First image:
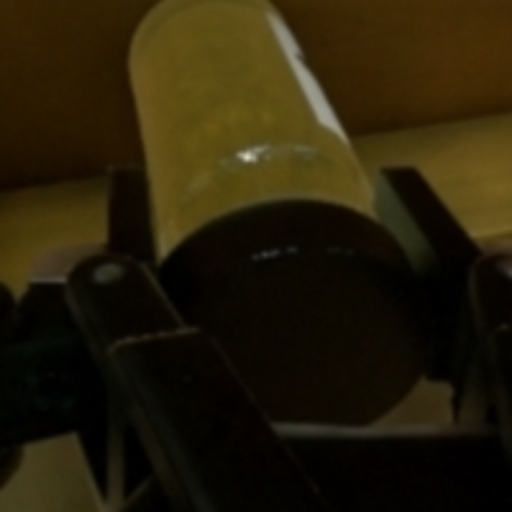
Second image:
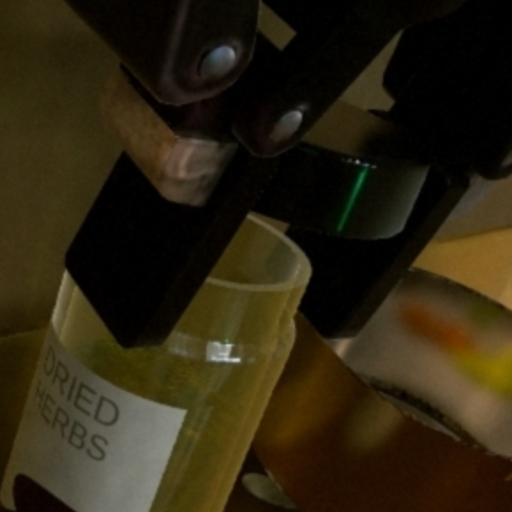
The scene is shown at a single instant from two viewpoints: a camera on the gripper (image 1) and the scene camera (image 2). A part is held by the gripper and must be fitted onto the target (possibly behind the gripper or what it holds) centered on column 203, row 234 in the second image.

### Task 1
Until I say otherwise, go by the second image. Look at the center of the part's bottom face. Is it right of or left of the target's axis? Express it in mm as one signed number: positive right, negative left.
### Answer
7.7

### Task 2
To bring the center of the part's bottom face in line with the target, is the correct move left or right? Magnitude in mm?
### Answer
left, 7.7 mm

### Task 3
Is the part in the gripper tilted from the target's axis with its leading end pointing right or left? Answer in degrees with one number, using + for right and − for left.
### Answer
-1

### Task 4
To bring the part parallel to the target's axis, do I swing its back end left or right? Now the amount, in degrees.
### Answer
left, 1 deg

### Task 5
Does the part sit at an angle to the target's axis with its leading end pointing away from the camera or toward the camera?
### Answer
toward

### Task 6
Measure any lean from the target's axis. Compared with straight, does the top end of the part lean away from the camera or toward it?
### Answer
away
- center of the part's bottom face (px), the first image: (277, 305)
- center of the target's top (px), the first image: (284, 276)
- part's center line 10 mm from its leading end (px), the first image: (290, 350)
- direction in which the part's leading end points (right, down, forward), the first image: [-0.04, -0.55, 0.83]
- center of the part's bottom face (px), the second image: (273, 178)
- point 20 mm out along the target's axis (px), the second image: (241, 126)
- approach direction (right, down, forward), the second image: [-0.26, 0.86, 0.43]
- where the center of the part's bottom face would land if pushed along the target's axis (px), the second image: (246, 250)
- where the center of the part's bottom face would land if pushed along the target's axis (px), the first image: (260, 252)
